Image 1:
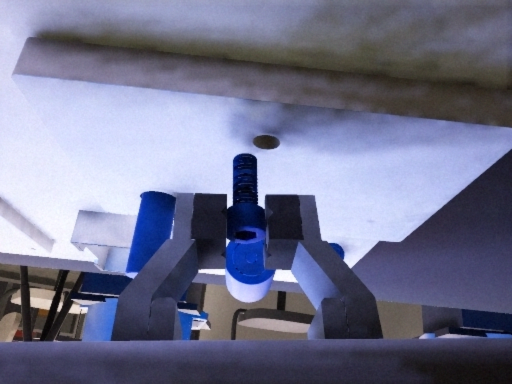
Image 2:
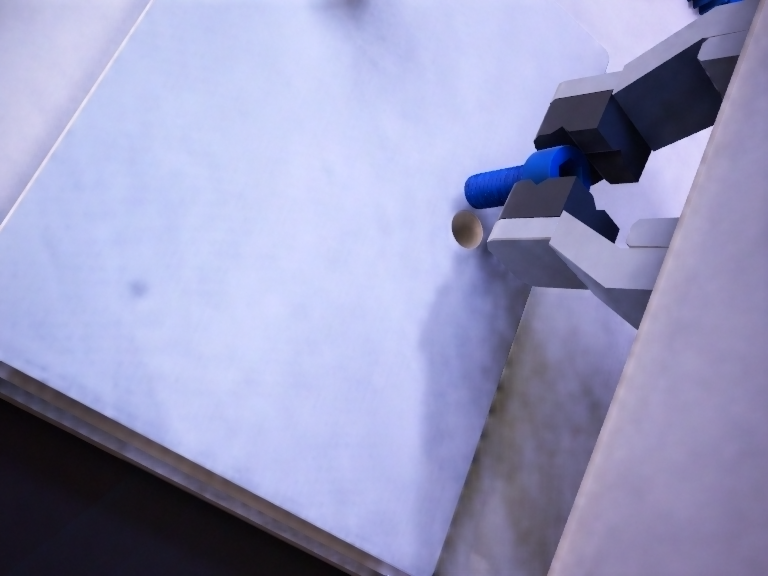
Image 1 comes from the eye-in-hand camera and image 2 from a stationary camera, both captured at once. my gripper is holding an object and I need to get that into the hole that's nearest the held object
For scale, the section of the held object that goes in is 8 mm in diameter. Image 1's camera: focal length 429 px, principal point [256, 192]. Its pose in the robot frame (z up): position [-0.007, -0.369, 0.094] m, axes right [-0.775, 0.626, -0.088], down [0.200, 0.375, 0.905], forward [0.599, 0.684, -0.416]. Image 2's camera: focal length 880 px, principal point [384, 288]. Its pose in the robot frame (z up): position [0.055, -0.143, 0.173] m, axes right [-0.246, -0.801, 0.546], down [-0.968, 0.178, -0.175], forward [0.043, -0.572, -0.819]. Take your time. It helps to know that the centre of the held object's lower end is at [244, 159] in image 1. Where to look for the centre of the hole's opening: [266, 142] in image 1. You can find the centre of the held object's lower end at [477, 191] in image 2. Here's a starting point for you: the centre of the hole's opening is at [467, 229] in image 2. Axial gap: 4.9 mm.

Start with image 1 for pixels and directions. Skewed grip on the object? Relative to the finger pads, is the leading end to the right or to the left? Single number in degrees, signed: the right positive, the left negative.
0
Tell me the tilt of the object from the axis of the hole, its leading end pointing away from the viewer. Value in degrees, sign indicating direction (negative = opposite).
7
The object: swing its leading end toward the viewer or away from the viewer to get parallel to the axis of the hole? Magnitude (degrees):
Toward, 7°
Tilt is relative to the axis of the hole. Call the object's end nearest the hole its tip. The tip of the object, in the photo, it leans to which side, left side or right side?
left
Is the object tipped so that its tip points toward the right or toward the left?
Its tip points toward the left.
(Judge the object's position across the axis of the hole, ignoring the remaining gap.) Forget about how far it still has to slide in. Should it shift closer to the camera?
Yes
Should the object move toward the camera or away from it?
toward
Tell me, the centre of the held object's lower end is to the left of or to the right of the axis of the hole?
Left
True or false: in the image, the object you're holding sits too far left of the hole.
True
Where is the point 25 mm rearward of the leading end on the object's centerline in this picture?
[245, 226]
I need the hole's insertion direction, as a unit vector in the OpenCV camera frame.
[0.09, -0.91, 0.42]
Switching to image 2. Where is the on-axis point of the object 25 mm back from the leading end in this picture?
[560, 177]
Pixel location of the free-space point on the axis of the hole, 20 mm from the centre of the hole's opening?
[526, 207]
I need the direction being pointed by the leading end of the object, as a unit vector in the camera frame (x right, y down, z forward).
[-0.59, 0.03, 0.81]
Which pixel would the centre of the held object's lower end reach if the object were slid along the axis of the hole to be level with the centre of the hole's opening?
[464, 197]
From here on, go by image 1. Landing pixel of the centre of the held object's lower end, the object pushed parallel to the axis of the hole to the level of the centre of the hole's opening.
[246, 146]
